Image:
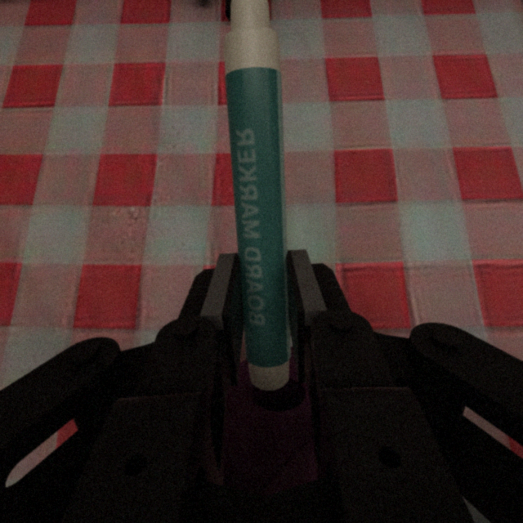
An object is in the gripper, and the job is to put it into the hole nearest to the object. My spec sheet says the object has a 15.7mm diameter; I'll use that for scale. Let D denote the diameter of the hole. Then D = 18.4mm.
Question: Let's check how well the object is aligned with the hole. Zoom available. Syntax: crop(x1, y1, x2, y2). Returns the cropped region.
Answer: crop(120, 200, 380, 460)
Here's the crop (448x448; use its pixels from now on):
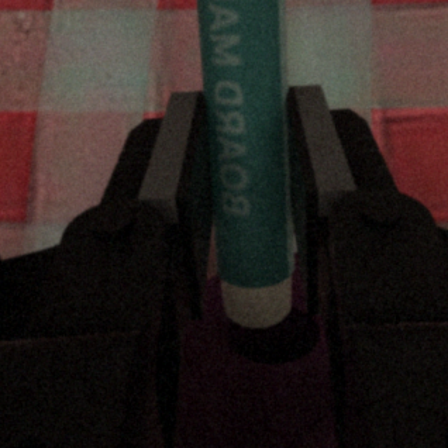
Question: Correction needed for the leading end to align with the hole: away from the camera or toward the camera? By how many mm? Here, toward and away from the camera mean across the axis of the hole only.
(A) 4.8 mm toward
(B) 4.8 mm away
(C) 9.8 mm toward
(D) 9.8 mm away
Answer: A
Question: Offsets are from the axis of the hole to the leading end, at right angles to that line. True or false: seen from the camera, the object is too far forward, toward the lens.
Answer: False
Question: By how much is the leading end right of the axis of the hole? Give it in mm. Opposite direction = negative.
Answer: -2.9
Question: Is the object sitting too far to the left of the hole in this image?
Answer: Yes
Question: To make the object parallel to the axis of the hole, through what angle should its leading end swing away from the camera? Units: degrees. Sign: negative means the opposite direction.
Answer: -1
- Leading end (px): (257, 309)
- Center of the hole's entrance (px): (273, 332)
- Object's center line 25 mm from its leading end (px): (251, 196)
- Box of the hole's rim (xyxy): [226, 305, 320, 363]
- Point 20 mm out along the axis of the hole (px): (269, 239)
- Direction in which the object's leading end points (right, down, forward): [0.05, 0.97, 0.25]
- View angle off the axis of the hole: 55 deg
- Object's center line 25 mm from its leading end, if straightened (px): (252, 195)
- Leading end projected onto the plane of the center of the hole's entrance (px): (258, 318)
